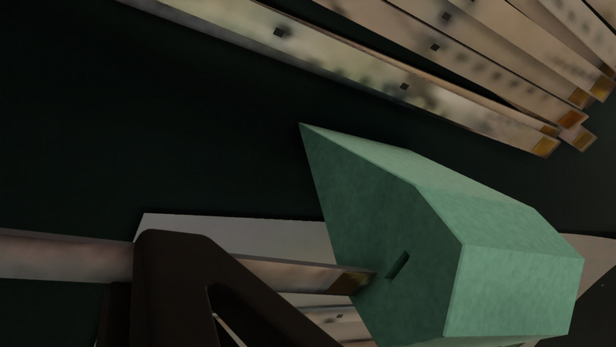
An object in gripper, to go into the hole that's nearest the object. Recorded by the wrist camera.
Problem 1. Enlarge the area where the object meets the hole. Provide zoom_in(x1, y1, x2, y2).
zoom_in(230, 157, 420, 347)
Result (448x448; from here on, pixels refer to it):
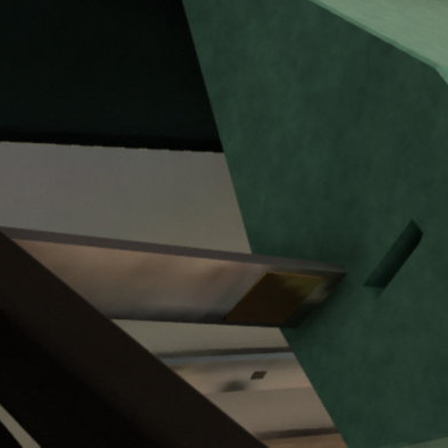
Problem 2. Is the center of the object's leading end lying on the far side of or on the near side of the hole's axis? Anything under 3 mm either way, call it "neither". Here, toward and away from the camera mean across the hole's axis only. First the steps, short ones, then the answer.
Leading end at (319, 296), hole at (392, 261)
Gap along the axis ≈ 1.8 mm
Pushed straight in, it lands at (331, 297)
Its miss has a component of 59.9 px to the far side
Scale that way ≈ 6.64 px/mm
Offset = 59.9 / 6.64 = 9.0 mm
Answer: far side
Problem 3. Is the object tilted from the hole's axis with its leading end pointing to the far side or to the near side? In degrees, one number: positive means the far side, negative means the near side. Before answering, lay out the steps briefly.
If it were straight, the object would be seen about 47° from end-on
It's seen about 37° from end-on
Its back end leans 47 - 37 = 10° to the near side, so its leading end points to the far side
Answer: 10
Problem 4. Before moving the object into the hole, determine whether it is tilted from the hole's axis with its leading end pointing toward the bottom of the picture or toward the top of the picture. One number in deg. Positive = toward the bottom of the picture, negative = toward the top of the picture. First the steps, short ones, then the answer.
Leading end at (319, 296)
20 mm back along its center line: (195, 286)
If it were straight, that would be at (170, 288)
The difference has a component of 3.8 px toward the top of the picture
At about 10.33 px/mm, that's 3.8 / 10.33 = 0.4 mm
Its back end leans asin(0.4 / 20) = 1° that way, so its leading end points toward the bottom of the picture
Answer: 1
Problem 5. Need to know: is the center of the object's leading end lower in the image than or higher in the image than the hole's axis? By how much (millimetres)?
lower, 4.2 mm
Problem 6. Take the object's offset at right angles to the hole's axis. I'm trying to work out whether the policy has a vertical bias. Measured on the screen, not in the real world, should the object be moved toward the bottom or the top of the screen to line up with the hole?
Top
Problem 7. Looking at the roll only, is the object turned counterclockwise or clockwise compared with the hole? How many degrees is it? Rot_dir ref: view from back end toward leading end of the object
clockwise, 2°
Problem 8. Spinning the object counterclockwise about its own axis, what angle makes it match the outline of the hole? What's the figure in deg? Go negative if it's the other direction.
2
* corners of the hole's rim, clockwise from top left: (412, 218), (424, 235), (373, 304), (361, 286)
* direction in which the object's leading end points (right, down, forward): [0.68, 0.18, 0.72]
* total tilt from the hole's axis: 10°
